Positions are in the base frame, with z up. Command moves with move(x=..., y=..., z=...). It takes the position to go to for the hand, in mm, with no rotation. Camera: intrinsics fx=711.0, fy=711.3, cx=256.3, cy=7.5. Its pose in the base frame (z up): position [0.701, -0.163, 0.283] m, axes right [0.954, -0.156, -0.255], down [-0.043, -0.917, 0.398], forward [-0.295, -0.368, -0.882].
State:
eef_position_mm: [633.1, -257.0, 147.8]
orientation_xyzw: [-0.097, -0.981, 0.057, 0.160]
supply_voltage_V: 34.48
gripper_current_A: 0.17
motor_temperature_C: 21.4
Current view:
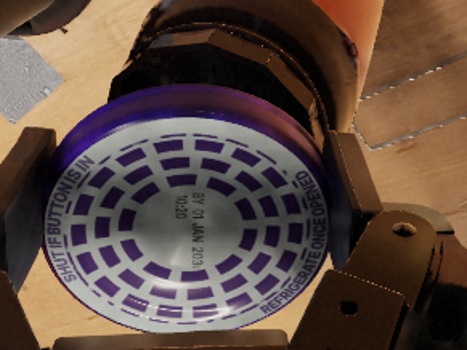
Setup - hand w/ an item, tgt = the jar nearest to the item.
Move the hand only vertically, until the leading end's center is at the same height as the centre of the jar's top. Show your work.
Now at [633.1, -257.0, 147.8]
Move by [0.0, 0.0, -23.9]
x: 633.1 + 0.0 = 633.1
y: -257.0 + 0.0 = -257.0
z: 147.8 - 23.9 = 123.9
Answer: move(x=633.1, y=-257.0, z=123.9)

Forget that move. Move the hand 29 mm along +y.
move(x=633.1, y=-228.0, z=147.8)
